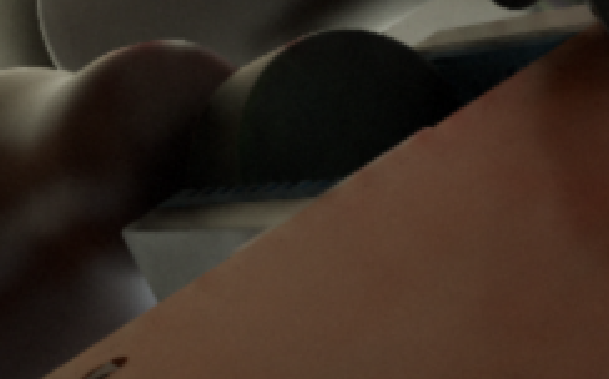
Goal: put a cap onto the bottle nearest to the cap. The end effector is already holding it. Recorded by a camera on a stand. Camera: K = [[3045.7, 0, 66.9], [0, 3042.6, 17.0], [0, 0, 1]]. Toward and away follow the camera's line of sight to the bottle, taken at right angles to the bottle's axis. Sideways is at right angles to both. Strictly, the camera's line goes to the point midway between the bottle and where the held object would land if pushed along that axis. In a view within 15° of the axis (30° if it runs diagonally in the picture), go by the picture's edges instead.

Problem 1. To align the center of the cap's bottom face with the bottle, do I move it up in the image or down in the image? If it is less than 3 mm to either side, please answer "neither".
Up

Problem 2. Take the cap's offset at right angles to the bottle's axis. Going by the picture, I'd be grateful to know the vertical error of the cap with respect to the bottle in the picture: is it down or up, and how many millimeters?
Down, 12.0 mm

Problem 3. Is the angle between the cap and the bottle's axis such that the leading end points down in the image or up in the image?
Up

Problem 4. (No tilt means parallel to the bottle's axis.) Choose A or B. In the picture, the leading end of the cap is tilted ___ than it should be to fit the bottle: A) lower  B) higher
B

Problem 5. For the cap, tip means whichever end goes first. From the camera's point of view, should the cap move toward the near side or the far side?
Toward the near side.

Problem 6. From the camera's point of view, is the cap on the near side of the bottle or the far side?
The far side.

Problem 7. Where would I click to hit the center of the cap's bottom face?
(305, 183)

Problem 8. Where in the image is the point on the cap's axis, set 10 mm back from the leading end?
(345, 167)

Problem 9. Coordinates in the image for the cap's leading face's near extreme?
(204, 244)

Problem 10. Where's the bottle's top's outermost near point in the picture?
(120, 174)

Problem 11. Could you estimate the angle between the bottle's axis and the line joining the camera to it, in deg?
29.2

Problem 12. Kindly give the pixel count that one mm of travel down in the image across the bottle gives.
8.4

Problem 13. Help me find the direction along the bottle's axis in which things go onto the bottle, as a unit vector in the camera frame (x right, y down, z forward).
[-0.38, 0.29, 0.88]

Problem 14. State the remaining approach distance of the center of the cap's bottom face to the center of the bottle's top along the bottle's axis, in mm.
3.4 mm

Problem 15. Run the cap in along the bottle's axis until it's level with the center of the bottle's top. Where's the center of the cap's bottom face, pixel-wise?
(293, 190)

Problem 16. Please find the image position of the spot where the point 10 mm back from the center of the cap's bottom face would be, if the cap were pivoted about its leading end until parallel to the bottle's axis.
(344, 162)

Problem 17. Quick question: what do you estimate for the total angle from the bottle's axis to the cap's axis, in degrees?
3.5
